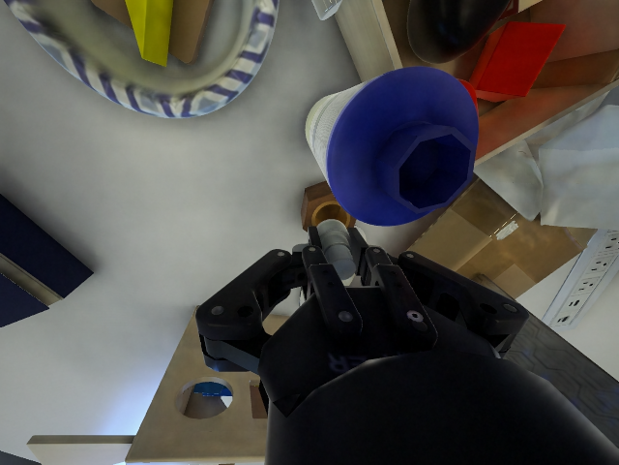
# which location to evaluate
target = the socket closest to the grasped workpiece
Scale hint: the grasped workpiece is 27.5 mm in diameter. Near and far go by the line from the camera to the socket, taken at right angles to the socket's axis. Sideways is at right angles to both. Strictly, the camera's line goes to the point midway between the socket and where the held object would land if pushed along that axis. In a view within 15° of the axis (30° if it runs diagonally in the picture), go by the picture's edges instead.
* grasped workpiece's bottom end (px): (330, 234)
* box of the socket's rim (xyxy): [314, 204, 347, 233]
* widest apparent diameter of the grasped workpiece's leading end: 34 px
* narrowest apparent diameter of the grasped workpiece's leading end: 30 px
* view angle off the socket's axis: 28°
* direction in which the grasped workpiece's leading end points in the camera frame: [-0.07, -0.45, 0.89]
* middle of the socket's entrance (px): (331, 219)
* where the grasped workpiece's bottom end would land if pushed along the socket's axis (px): (326, 223)
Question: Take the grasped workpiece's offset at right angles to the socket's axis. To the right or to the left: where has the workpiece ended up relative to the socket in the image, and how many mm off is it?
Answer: To the left, 5.1 mm
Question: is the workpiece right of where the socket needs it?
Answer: no
